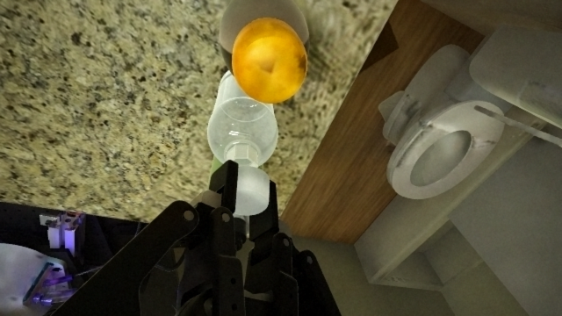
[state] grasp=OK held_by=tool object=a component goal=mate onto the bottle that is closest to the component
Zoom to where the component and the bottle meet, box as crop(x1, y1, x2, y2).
crop(200, 140, 300, 240)
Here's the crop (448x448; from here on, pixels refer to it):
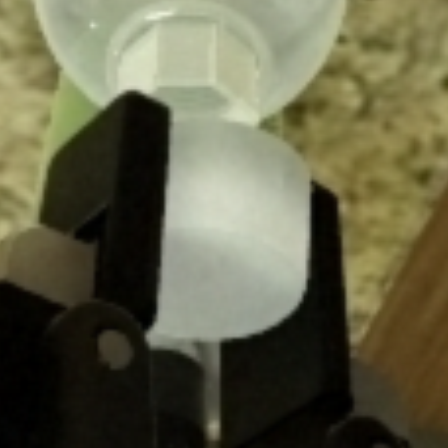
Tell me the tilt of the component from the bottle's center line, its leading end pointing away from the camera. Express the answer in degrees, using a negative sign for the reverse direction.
-12
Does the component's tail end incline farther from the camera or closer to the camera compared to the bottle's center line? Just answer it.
Farther
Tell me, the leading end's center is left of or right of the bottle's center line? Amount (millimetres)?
Right, 4.1 mm
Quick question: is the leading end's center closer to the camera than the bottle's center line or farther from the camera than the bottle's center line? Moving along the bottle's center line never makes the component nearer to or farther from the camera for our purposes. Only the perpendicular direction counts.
Closer
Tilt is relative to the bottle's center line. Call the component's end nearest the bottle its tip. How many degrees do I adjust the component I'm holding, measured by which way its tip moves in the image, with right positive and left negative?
-3°
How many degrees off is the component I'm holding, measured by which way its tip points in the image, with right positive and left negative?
3°
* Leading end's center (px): (212, 181)
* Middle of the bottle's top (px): (186, 135)
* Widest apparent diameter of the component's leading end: 198 px
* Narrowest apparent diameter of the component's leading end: 119 px
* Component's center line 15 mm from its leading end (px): (204, 267)
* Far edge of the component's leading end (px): (211, 237)
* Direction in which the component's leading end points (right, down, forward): [-0.02, -0.74, 0.68]
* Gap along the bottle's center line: 12.6 mm
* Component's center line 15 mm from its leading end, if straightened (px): (211, 253)
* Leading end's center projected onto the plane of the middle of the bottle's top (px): (213, 128)
